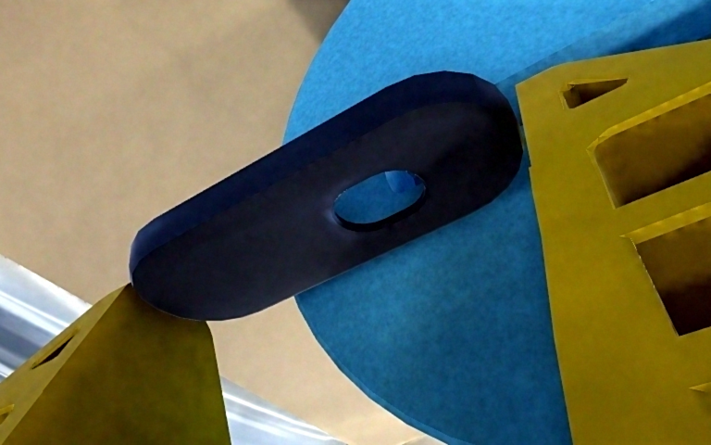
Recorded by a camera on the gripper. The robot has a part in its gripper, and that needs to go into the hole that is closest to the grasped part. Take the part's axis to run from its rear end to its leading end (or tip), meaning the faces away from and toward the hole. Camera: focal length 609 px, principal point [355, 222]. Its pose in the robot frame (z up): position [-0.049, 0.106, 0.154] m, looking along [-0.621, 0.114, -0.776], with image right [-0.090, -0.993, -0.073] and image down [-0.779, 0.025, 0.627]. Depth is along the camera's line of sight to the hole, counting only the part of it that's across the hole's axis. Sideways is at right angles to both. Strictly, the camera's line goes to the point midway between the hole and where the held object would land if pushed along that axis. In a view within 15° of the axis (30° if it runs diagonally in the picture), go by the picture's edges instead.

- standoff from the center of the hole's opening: 9.7 mm
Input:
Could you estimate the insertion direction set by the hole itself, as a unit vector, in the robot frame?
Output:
[-0.82, -0.43, -0.38]
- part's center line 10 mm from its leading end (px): [315, 218]
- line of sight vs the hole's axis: 39°
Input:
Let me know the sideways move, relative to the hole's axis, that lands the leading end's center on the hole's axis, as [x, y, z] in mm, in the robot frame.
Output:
[20.2, -22.9, -17.2]
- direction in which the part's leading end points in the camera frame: [0.51, 0.47, 0.72]
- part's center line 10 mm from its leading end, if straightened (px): [313, 225]
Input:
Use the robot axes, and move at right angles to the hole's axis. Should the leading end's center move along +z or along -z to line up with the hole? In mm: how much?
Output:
17.2 mm -z
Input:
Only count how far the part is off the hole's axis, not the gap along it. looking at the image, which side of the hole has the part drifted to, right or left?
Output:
left
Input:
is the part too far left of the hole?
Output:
yes
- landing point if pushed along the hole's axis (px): [395, 279]
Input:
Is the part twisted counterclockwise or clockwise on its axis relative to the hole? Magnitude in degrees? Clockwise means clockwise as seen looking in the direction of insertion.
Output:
2° counterclockwise
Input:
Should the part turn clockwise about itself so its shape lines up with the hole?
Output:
yes
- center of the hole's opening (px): [558, 83]
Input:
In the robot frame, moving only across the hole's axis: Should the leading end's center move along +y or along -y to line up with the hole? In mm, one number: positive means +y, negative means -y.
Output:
-22.9
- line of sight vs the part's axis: 42°
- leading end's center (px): [358, 255]
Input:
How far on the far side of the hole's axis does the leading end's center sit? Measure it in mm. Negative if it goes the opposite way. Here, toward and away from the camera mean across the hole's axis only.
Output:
-7.4
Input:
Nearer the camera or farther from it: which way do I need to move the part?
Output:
Farther from it.
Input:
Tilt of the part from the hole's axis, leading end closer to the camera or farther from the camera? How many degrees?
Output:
4° closer
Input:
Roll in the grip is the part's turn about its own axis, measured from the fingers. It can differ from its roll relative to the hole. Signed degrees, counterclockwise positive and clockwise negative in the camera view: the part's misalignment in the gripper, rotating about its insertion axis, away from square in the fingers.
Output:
2°
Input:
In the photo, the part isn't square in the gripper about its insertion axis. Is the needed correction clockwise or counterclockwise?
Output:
Clockwise
